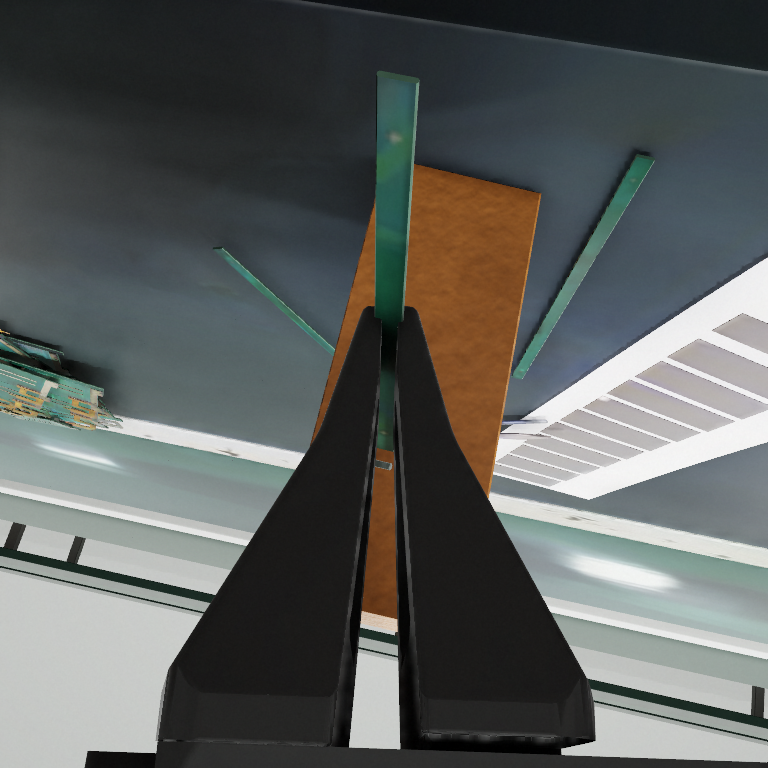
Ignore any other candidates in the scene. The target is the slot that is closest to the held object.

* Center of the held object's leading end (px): (384, 447)
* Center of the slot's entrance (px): (379, 464)
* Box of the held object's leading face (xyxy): [373, 443, 394, 451]
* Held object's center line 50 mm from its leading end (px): (388, 338)
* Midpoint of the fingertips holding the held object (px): (389, 321)
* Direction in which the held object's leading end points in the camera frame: [-0.01, 0.47, 0.88]
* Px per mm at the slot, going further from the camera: 3.8
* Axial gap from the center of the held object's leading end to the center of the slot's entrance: 16 mm
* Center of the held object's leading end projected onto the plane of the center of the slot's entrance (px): (379, 464)

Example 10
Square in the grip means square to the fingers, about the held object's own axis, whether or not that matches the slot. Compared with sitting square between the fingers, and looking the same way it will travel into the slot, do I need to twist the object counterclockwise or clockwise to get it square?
counterclockwise

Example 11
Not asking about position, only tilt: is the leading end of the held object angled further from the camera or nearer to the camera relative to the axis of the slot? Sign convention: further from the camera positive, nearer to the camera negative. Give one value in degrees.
-7

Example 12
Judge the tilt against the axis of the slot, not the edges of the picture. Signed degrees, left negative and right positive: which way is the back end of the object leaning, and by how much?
-6°

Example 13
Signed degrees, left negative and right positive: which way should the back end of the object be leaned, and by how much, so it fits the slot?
+6°
